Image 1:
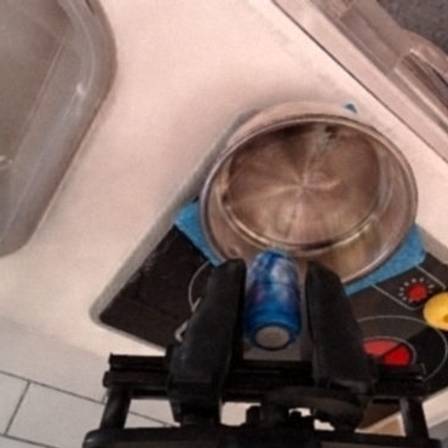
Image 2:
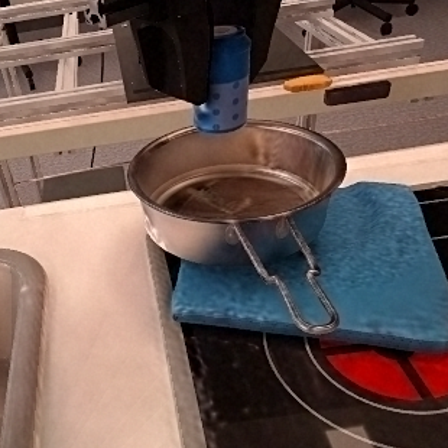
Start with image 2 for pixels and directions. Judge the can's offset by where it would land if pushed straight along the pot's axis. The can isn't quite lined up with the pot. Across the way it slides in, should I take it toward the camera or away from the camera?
away

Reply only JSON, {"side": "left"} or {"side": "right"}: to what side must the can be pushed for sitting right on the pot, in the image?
{"side": "right"}

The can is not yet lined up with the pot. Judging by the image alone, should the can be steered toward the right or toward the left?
Toward the right
